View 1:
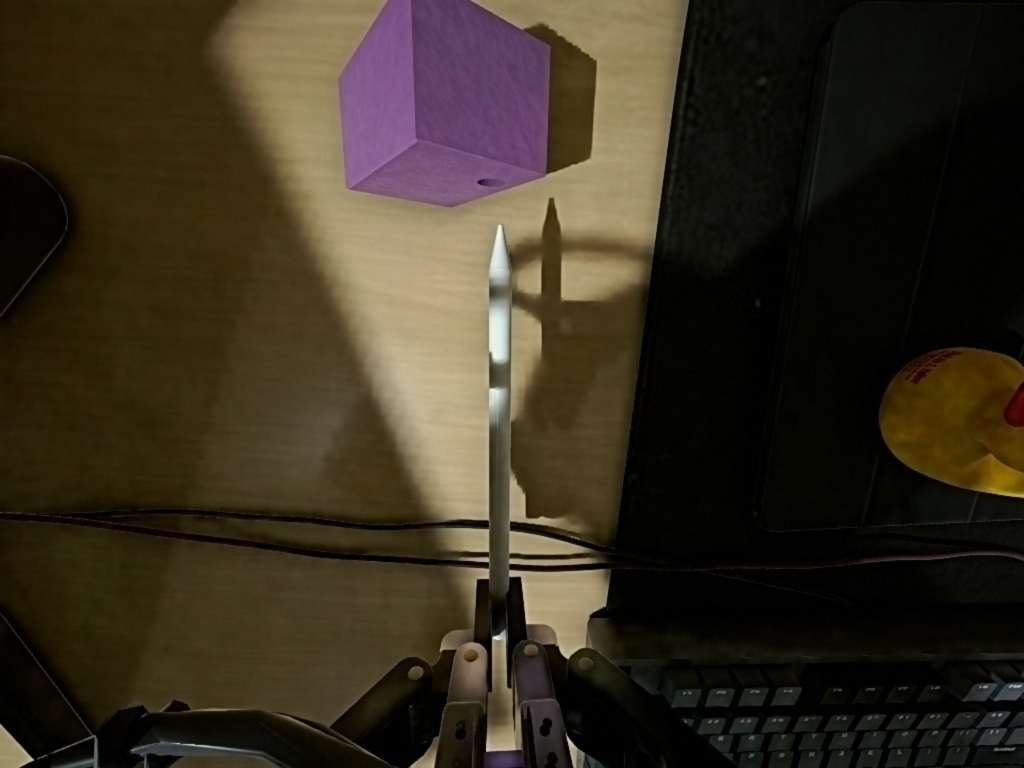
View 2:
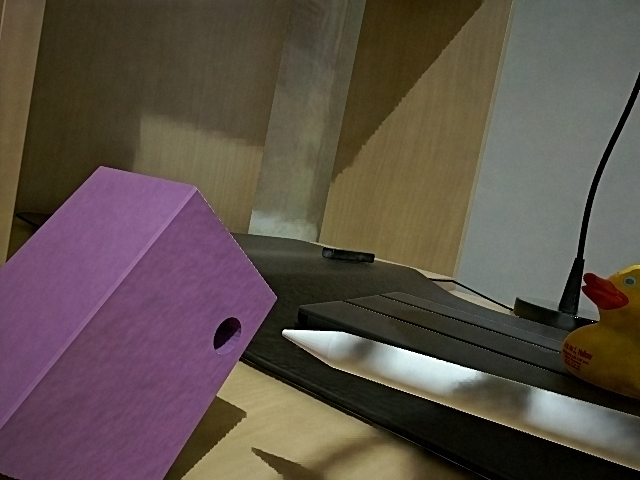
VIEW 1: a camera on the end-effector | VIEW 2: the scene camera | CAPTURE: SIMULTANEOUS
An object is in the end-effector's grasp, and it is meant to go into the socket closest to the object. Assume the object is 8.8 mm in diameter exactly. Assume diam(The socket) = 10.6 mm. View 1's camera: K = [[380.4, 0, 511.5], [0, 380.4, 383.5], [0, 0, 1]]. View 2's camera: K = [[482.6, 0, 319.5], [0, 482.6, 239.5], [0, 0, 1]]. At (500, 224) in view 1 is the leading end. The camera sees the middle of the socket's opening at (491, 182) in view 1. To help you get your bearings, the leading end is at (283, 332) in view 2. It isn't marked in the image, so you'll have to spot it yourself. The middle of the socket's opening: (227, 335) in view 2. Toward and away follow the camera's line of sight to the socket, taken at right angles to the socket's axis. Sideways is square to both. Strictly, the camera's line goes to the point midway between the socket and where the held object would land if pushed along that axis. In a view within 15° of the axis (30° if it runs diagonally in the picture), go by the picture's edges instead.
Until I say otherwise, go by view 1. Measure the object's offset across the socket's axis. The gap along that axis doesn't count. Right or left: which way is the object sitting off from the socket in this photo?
right

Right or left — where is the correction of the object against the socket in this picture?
Left

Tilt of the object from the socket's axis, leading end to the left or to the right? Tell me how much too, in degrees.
0°

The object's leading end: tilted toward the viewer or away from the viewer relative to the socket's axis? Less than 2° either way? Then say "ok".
Away

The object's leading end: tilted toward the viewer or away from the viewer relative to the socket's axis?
Away

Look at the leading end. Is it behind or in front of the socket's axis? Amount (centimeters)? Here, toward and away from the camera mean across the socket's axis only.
0.56 cm in front

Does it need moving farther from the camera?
Yes.
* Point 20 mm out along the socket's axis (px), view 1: (491, 238)
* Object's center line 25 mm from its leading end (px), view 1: (500, 292)
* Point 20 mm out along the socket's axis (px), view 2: (283, 360)
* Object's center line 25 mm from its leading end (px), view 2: (366, 358)
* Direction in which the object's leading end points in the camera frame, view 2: [-0.83, -0.14, 0.54]
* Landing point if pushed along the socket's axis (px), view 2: (240, 315)
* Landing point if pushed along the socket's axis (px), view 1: (501, 178)
